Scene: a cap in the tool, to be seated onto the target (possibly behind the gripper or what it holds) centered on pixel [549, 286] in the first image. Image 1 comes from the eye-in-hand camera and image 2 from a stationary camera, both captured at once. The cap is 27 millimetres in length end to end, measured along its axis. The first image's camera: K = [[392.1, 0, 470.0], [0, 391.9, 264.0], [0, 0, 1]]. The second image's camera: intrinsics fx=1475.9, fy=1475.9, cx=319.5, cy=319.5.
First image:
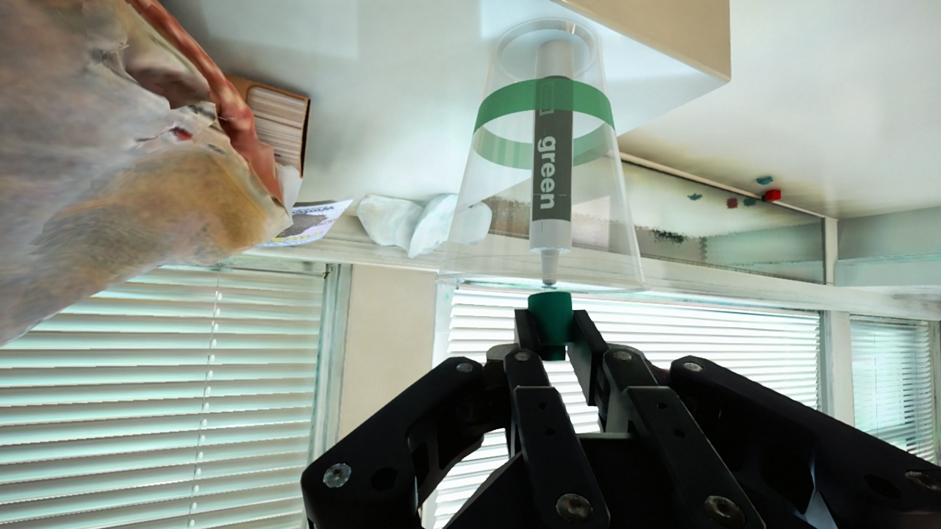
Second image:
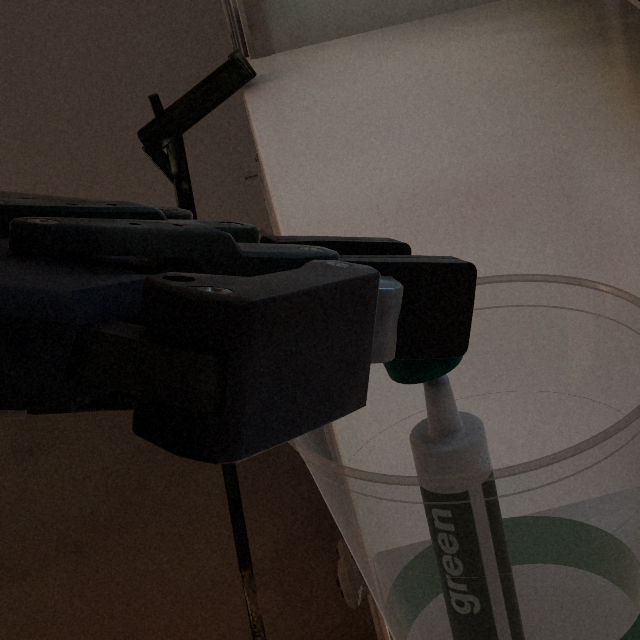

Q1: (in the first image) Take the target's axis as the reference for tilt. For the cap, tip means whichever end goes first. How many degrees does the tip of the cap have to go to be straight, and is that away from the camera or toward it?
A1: 8°, toward the camera
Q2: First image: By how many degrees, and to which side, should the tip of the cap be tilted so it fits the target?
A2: 5° to the right
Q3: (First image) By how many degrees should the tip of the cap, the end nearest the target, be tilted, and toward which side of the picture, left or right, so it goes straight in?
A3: 5° to the right
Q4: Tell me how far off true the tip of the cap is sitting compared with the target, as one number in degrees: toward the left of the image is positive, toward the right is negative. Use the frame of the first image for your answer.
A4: 5°
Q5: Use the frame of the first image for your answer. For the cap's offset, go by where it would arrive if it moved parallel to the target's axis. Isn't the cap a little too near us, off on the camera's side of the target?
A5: Yes
